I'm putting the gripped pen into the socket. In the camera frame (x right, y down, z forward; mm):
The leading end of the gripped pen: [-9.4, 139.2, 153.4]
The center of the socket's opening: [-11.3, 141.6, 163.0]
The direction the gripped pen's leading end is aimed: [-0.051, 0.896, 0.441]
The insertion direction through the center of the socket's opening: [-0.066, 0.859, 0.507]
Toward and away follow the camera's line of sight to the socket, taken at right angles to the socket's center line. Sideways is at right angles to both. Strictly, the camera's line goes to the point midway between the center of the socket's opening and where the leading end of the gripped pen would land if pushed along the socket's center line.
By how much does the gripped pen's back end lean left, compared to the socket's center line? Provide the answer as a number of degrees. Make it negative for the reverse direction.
1
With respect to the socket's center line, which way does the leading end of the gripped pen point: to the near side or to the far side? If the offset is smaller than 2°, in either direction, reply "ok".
near side
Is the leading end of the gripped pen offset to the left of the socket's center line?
no
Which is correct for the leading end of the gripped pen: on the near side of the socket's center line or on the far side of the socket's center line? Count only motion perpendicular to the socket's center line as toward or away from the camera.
near side
